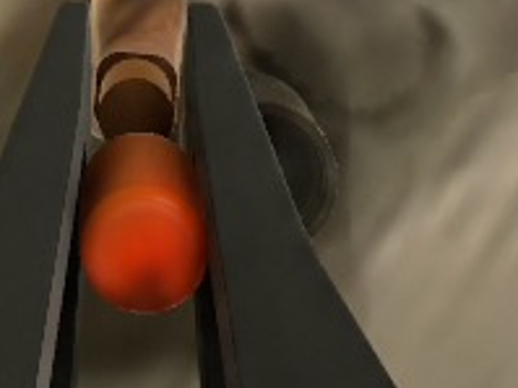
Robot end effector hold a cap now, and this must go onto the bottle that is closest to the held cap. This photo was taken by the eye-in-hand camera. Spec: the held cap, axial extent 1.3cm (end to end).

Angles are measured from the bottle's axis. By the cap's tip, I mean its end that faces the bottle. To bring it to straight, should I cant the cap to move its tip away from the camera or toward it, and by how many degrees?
Tip away from the camera, 3°

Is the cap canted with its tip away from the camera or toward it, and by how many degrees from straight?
Tip toward the camera, 3°

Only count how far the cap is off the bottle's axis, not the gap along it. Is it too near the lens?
No

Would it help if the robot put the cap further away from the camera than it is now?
No

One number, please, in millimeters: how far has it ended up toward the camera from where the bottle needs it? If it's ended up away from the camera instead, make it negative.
-2.4 mm
